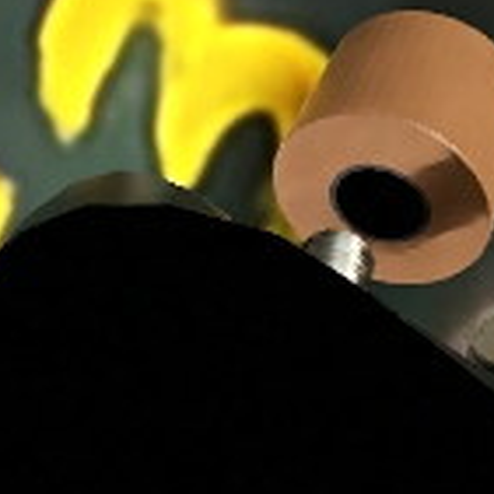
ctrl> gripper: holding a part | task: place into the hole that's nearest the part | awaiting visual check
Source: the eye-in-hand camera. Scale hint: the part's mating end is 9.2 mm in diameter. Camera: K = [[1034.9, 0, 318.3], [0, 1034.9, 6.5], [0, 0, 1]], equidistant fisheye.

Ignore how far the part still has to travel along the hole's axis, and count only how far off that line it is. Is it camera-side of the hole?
No.
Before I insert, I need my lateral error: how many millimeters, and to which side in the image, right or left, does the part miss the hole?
2.1 mm, left
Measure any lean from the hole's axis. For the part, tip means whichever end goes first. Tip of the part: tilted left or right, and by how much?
Left by 7°
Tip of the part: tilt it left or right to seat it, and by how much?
Right by 7°
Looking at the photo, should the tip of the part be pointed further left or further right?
It should be pointed further right.
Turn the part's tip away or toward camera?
toward
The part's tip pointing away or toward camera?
away
